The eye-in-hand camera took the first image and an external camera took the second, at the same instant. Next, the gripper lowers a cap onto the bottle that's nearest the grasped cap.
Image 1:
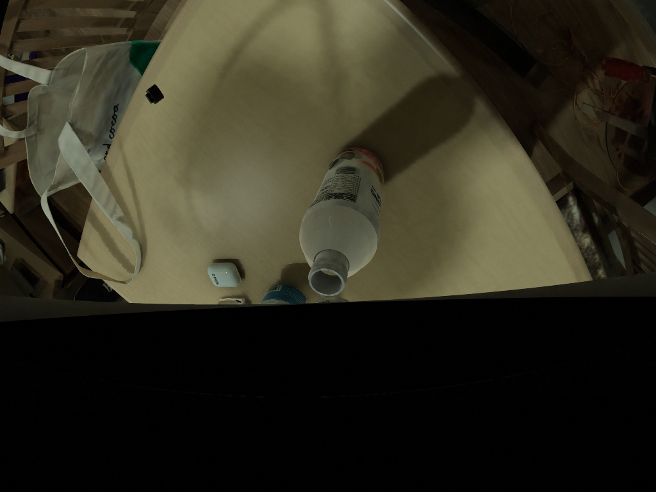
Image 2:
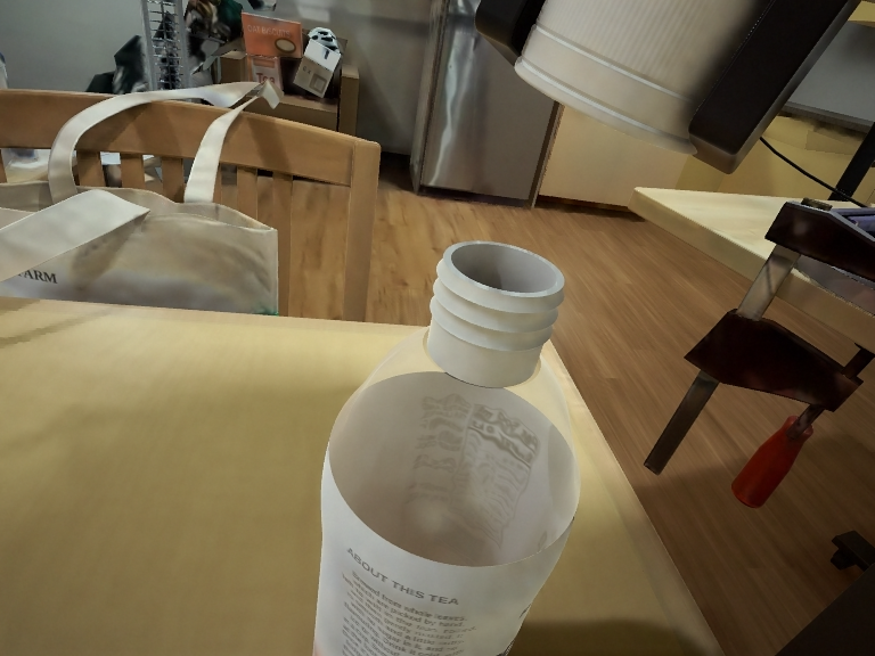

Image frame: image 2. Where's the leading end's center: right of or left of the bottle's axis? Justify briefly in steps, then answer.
Leading end at (604, 108), bottle at (503, 266)
Gap along the axis ≈ 32.1 mm
Pushed straight on, it lands at (549, 282)
Its miss has a component of 48.0 px right
Scale that way ≈ 5.05 px/mm
Offset = 48.0 / 5.05 = 9.5 mm
Answer: Right

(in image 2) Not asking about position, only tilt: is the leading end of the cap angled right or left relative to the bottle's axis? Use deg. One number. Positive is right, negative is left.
-11

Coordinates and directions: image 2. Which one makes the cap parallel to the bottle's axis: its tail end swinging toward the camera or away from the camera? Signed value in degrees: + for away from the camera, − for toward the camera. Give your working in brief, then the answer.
If it were straight, the cap would be seen about 85° from end-on
It's seen about 83° from end-on
Its tail end leans 85 - 83 = 2° toward the camera, so its leading end points away from the camera
Answer: 2

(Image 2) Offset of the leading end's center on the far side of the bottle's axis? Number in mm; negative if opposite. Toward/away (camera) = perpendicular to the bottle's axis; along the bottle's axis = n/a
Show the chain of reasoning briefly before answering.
Image 2: leading end at (604, 108), bottle at (503, 266)
Image 1: leading end at (332, 316), bottle at (326, 282)
Let g be the gap along the axis, d the offset away from image 2's camera, and s the offset to the right in image 2
s ≈ 9.5 mm
In image 2 it looks 28.5 mm out along the axis: 0.92 g + 0.39 d - 0.02 s = 28.5
In image 1 it looks 18.8 mm out along the axis: 0.67 g - 0.6 d - 0.43 s = 18.8
Solving: g = 32.1 mm, d = -2.3 mm
Answer: -2.3
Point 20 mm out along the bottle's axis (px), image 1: (320, 302)
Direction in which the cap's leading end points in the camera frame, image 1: [-0.02, -0.54, 0.84]
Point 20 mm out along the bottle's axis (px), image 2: (529, 167)
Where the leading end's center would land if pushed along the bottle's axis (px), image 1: (340, 282)
